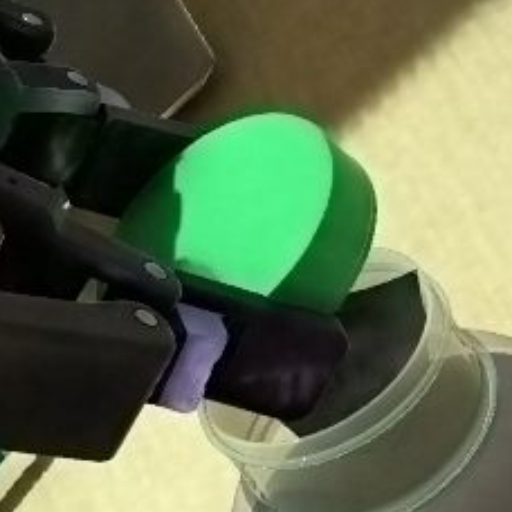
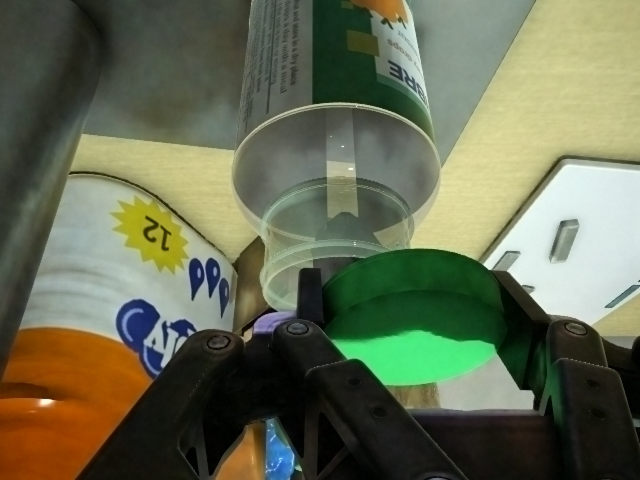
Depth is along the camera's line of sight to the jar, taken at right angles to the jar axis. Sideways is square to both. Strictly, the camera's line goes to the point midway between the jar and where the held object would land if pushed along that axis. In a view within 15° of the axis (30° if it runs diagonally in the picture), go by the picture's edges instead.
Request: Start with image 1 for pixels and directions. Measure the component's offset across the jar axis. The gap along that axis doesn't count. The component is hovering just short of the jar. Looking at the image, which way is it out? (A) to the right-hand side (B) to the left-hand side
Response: B
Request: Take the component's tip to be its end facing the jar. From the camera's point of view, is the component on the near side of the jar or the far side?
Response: The far side.
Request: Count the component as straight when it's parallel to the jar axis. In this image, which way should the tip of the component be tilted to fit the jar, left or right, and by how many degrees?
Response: Left, 9 degrees
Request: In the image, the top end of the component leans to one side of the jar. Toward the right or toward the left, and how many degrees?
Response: Toward the left, 9°
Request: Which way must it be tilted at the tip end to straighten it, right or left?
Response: left
